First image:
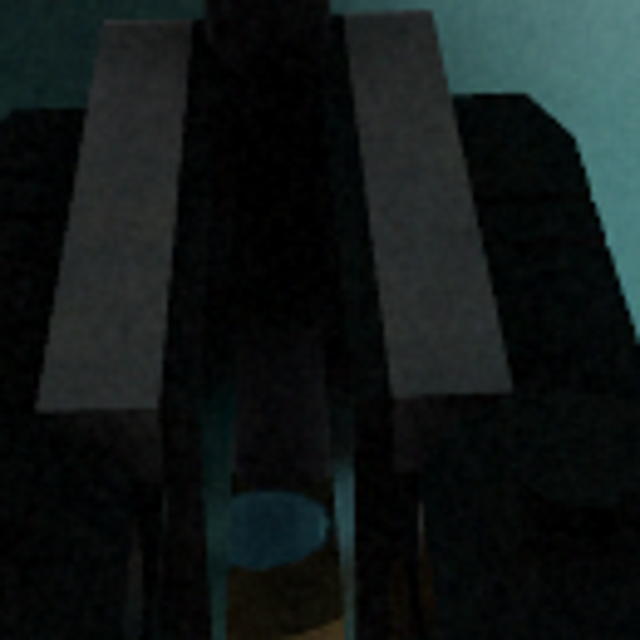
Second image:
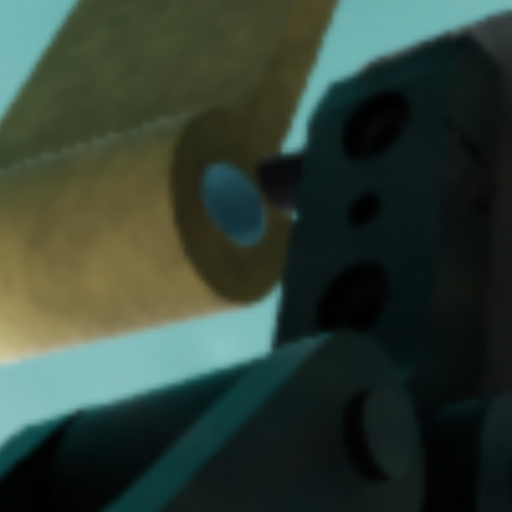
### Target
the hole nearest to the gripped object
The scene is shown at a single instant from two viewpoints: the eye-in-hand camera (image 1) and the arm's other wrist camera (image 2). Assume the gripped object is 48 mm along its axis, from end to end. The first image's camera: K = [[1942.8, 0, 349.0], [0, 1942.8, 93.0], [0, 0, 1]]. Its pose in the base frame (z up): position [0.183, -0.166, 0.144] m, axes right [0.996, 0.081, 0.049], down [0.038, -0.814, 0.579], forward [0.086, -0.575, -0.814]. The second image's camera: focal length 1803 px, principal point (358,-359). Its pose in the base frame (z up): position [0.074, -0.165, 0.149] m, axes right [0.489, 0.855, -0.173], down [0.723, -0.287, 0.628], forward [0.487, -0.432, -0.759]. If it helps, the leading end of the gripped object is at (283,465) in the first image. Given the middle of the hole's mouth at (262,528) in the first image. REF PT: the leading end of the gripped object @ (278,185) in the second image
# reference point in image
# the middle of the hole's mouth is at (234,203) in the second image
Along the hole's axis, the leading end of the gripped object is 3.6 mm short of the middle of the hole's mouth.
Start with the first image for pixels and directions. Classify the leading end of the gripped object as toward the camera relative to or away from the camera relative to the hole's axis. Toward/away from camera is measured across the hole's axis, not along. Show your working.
The first image: leading end at (283,465), hole at (262,528)
The second image: leading end at (278,185), hole at (234,203)
Let g be the gap along the axis, d the offset away from the first image's camera, and s the offset to the right in the first image
s ≈ 1.6 mm
In the first image it looks 4.0 mm out along the axis: 0.67 g + 0.74 d - 0.01 s = 4.0
In the second image it looks -0.6 mm across the axis (down is positive): -0.76 d + 0.65 s = -0.6
Solving: g = 3.6 mm, d = 2.2 mm
Answer: away

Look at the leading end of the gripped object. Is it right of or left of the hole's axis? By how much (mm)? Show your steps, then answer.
Leading end at (283,465), hole at (262,528)
Gap along the axis ≈ 3.6 mm
Pushed straight in, it lands at (285,502)
Its miss has a component of 24.3 px right
Scale that way ≈ 15.11 px/mm
Offset = 24.3 / 15.11 = 1.6 mm
Answer: right, 1.6 mm

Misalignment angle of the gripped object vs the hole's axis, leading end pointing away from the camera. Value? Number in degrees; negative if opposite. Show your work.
If it were straight, the gripped object would be seen about 44° from end-on
It's seen about 41° from end-on
Its back end leans 44 - 41 = 3° toward the camera, so its leading end points away from the camera
Answer: 3

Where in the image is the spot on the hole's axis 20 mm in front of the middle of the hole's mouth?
(249,299)

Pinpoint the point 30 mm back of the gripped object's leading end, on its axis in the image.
(270,110)

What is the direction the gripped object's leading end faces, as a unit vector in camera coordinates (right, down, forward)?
[0.00, 0.78, 0.62]

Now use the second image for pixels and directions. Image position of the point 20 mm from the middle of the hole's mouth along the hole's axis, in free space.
(408,157)

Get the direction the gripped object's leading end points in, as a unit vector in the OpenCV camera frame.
[-0.80, 0.31, 0.51]

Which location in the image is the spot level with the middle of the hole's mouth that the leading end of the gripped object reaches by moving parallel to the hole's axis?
(249,193)
